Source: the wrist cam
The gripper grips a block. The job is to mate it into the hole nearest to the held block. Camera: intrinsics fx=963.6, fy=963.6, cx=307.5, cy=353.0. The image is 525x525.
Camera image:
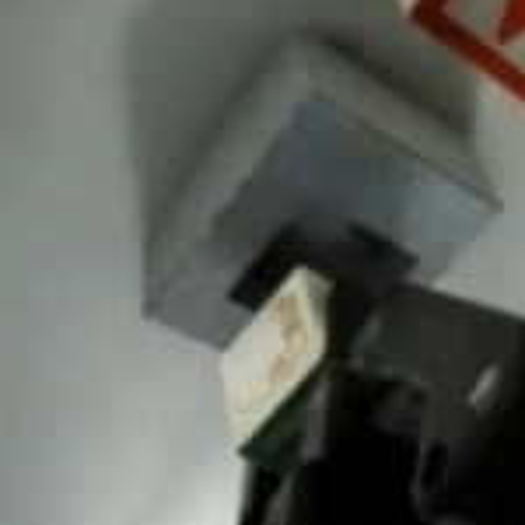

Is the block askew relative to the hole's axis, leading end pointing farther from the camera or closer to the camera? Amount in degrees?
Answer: farther, 1°

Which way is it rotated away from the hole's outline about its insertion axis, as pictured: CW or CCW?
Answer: CW

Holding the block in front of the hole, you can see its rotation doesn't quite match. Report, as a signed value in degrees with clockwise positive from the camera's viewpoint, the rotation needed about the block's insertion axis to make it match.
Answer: -3 degrees

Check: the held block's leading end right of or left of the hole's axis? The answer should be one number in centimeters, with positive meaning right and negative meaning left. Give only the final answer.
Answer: -0.6

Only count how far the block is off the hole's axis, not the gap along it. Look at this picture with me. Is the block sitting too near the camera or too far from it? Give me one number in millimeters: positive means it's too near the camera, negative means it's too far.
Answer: -8 mm

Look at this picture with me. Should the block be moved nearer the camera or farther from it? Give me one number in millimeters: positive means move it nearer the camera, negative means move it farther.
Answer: +8 mm

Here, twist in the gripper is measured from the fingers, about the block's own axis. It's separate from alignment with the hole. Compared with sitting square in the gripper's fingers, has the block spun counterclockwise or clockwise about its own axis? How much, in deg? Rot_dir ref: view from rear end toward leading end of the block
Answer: clockwise, 11°

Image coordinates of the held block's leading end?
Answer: (310, 340)

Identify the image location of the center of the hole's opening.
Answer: (323, 278)

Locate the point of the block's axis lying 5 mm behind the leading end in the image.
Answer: (315, 354)

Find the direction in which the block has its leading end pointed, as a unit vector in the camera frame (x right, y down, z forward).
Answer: [-0.19, -0.61, 0.77]

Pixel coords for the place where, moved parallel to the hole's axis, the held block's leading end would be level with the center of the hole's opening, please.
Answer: (305, 312)

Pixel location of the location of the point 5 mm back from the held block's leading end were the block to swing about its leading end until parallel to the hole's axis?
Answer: (313, 354)
